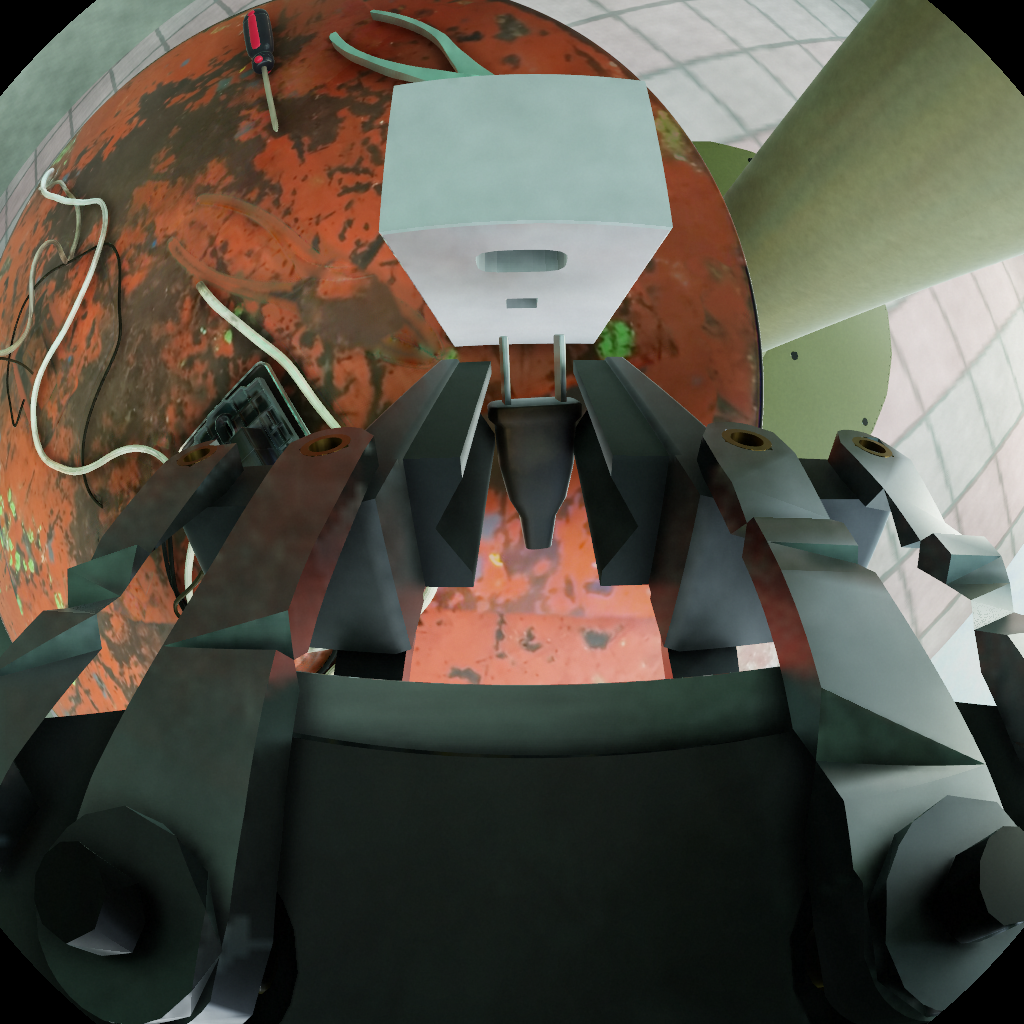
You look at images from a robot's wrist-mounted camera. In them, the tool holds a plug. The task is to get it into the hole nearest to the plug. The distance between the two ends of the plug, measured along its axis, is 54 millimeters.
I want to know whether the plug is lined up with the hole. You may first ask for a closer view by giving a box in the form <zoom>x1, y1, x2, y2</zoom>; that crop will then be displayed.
<zoom>210, 140, 760, 690</zoom>
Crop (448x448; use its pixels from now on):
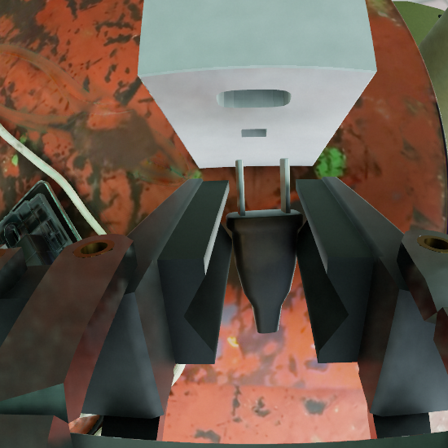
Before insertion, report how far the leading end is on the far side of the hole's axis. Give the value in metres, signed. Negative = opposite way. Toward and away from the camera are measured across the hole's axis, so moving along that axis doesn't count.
-0.0044
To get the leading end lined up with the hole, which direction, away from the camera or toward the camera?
away
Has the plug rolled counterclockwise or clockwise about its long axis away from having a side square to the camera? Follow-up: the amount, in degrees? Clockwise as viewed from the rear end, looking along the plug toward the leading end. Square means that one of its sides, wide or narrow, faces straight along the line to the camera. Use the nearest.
11° clockwise
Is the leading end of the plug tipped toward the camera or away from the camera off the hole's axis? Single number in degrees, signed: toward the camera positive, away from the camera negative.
15
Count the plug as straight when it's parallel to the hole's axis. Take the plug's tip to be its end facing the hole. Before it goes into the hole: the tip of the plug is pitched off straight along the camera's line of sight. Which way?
Toward the lens
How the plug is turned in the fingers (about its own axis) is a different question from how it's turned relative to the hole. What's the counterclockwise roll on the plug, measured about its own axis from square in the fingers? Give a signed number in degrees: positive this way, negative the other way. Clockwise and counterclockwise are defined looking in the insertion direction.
-10
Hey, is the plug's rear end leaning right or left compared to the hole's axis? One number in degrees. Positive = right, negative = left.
1
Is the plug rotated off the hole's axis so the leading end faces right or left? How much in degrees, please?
1° left
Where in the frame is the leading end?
[261, 158]
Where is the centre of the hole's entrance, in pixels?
[253, 99]
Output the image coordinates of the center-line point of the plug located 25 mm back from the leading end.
[264, 242]
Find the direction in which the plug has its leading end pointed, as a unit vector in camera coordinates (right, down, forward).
[-0.04, -0.92, -0.38]
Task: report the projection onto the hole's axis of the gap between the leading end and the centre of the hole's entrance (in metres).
0.0210
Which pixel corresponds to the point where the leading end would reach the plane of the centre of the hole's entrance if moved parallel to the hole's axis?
[259, 93]
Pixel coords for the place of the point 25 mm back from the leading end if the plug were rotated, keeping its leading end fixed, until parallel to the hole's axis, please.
[264, 244]
